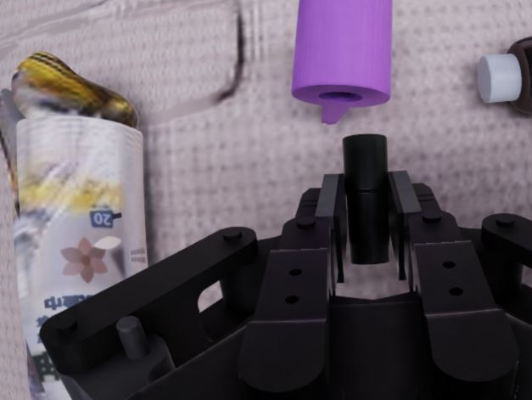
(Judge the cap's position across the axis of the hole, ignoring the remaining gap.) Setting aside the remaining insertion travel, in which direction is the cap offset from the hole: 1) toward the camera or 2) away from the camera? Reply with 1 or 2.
1

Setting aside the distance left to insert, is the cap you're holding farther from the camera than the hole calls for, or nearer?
Nearer

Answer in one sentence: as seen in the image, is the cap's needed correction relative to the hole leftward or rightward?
Its needed correction is leftward.

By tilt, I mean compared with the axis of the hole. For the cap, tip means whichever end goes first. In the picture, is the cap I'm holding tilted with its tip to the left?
Yes

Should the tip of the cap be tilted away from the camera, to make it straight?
No

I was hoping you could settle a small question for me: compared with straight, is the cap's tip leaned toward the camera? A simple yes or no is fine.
No
